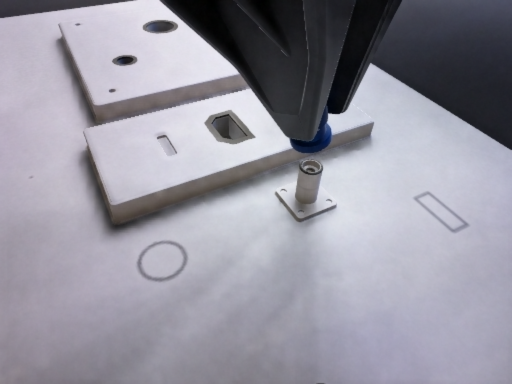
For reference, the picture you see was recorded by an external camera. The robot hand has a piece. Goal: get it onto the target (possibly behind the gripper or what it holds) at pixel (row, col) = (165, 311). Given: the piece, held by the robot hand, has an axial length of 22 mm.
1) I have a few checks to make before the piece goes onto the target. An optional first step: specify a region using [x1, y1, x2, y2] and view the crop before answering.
[250, 80, 350, 180]
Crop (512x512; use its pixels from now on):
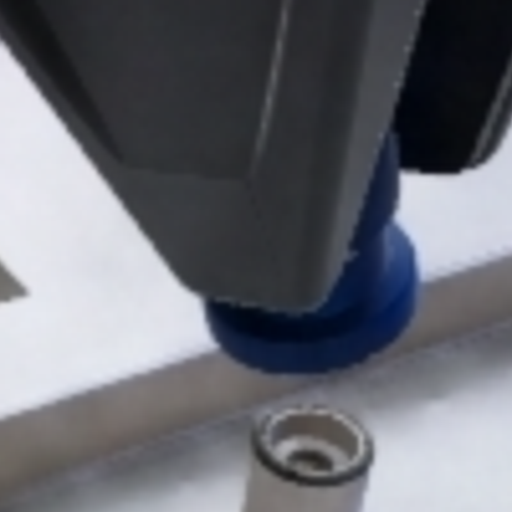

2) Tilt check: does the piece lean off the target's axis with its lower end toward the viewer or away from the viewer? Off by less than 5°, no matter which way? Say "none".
away

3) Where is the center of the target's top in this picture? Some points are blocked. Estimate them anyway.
(313, 439)

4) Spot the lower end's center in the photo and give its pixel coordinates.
(311, 303)

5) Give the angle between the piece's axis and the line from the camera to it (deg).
46°

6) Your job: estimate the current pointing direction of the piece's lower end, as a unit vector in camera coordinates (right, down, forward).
[0.22, 0.61, 0.76]

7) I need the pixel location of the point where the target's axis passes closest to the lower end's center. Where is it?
(334, 320)

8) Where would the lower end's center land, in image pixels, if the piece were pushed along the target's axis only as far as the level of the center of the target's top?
(292, 422)
